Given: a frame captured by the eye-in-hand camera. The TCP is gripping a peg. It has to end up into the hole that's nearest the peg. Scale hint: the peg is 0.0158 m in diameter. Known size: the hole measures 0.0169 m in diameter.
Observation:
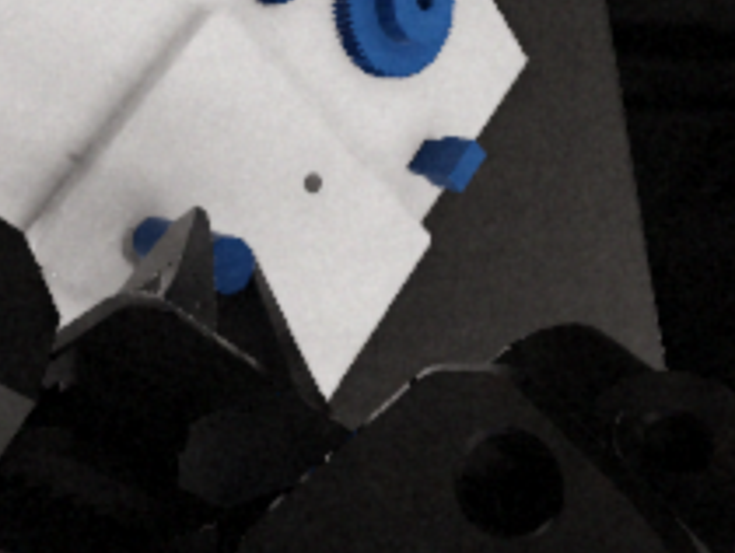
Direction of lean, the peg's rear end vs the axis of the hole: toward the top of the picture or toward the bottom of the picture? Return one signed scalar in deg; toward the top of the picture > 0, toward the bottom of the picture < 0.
6

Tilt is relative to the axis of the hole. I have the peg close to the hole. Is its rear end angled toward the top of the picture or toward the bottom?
Top

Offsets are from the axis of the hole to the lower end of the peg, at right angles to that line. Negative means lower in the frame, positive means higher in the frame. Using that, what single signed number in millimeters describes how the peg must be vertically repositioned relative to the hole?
-3.0 mm

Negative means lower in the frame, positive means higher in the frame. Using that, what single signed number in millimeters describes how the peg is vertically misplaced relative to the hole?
+3.0 mm

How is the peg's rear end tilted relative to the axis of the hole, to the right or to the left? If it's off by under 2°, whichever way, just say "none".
Right

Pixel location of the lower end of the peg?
x=153, y=239

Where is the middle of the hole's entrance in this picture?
x=145, y=245

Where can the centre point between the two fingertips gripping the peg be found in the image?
x=208, y=234

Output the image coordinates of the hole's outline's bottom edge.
x=146, y=268

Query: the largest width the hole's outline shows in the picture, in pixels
50

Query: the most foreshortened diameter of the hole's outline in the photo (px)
44

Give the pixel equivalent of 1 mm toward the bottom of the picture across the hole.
2.8

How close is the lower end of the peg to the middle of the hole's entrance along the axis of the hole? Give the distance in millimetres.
Hard to tell at this size: about 0 to 20 mm. A closer look would help.

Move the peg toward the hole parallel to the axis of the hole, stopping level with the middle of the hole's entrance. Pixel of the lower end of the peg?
x=149, y=236

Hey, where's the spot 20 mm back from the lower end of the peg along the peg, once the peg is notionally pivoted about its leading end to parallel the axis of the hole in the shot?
x=177, y=255
